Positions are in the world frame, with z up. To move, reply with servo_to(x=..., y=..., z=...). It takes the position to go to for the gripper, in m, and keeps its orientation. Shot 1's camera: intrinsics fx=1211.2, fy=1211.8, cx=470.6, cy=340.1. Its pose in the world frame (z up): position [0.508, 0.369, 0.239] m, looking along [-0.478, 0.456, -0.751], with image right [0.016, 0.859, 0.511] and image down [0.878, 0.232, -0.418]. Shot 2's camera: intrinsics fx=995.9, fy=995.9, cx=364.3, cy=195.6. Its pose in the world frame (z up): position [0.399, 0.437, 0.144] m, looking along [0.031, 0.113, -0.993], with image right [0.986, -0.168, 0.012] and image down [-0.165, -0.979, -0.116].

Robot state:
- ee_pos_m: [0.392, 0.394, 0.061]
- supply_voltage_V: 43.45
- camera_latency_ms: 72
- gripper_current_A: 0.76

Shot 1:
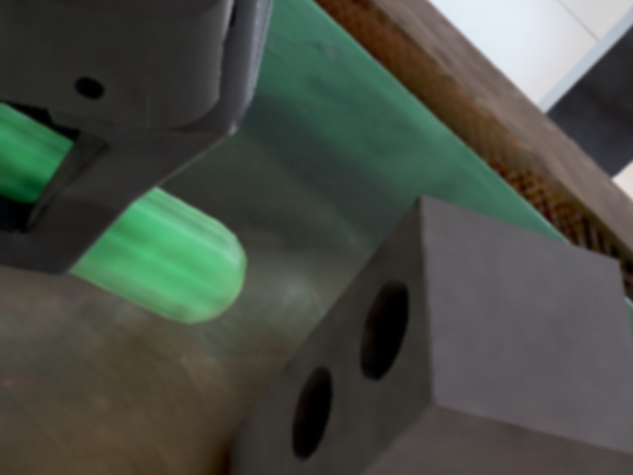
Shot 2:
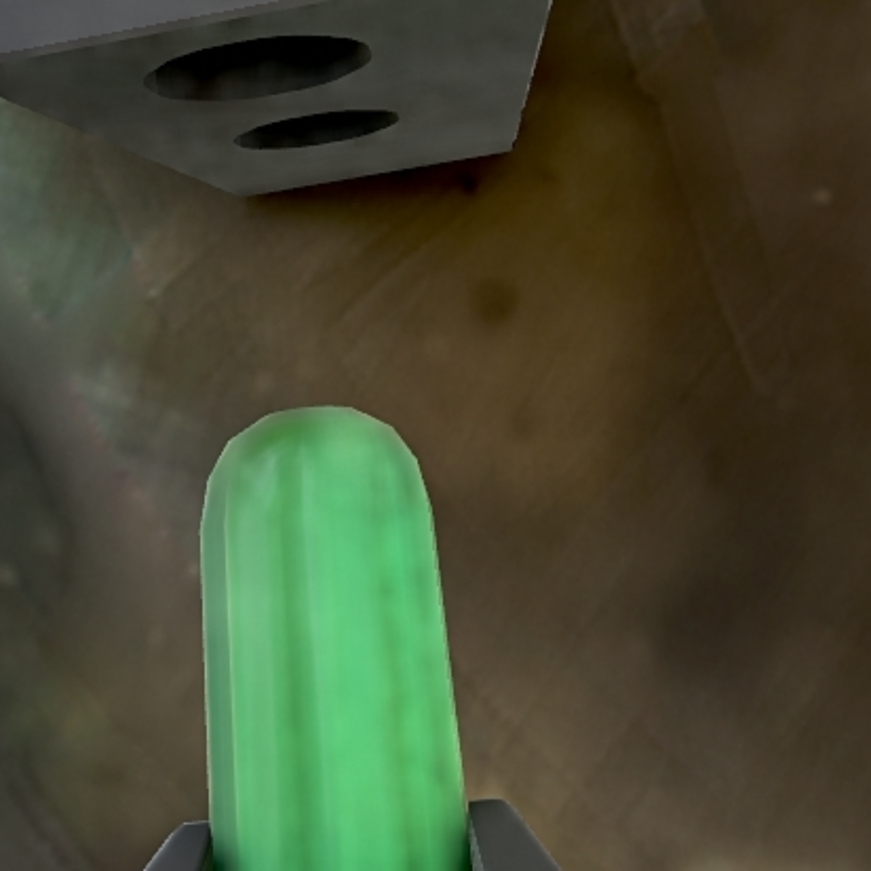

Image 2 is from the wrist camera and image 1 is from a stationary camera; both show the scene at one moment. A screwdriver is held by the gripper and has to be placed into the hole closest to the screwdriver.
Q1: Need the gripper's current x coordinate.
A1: 0.392 m
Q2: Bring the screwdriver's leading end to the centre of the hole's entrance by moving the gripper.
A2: servo_to(x=0.393, y=0.425, z=0.062)
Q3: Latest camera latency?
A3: 72 ms
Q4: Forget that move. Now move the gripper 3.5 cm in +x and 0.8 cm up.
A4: servo_to(x=0.427, y=0.394, z=0.069)
